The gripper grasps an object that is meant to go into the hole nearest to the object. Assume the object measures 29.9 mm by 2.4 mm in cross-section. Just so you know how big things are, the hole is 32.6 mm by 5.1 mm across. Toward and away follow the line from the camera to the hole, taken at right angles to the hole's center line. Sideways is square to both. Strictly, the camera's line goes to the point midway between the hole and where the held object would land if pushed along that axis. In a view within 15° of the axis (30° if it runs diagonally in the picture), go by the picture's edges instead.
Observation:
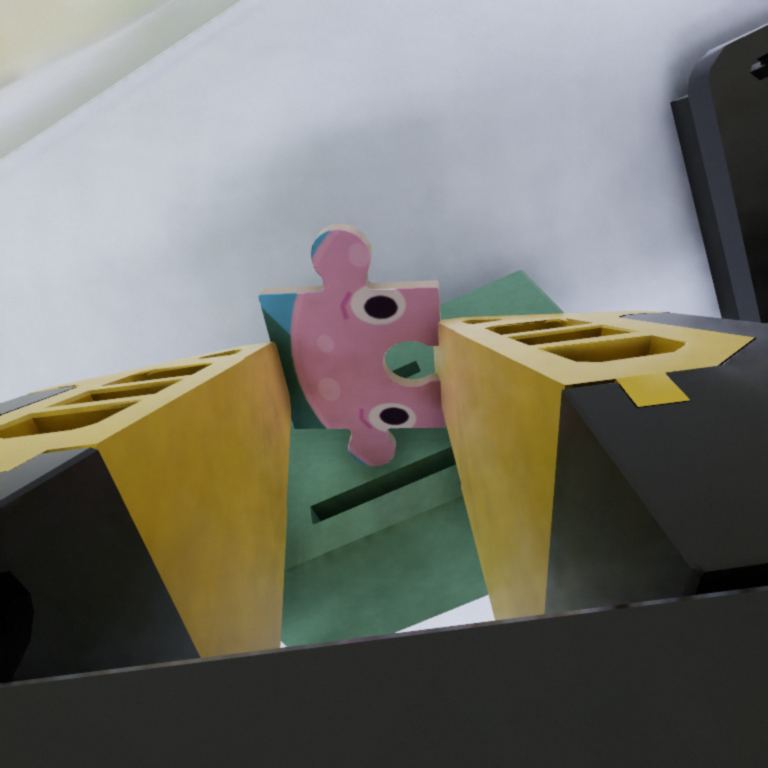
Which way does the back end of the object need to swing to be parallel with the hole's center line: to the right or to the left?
Left
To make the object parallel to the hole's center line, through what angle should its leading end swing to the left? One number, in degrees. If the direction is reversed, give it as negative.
-14.4
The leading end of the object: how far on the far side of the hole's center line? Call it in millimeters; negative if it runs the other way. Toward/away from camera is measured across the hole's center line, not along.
4.3
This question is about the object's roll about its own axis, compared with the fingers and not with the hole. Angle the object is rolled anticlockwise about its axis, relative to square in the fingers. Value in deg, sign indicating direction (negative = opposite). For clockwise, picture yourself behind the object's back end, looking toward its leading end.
-10.3
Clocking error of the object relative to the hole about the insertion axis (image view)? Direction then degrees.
CW 17.3 deg
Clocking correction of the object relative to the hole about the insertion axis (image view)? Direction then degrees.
CCW 17.3 deg
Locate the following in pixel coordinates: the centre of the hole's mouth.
[384, 484]
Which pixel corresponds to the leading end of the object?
[374, 462]
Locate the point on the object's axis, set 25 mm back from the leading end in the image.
[358, 364]
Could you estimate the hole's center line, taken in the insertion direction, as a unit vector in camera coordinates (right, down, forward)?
[0.35, 0.72, 0.59]
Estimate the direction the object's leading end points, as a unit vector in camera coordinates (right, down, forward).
[0.10, 0.79, 0.60]
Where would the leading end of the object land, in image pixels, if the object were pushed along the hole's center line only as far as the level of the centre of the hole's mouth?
[378, 470]
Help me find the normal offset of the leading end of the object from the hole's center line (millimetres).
4.4
